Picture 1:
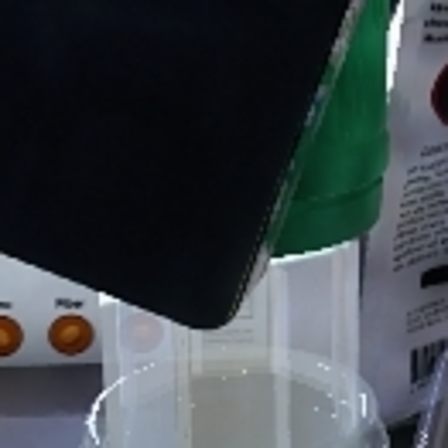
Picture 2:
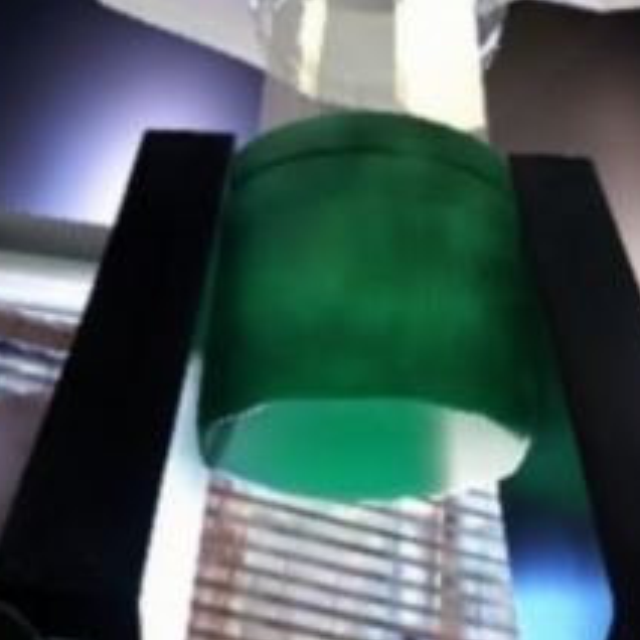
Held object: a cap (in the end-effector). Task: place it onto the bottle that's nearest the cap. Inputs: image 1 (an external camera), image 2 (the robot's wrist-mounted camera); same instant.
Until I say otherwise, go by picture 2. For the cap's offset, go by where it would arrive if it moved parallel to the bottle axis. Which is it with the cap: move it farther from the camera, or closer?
Move it closer to the camera, 0.7 mm.
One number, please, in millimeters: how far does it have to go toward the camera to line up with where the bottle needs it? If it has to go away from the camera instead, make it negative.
+0.7 mm
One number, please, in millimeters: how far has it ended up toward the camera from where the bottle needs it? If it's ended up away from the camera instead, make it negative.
-0.7 mm
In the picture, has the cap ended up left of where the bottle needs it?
Yes
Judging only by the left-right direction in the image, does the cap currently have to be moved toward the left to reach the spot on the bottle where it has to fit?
No
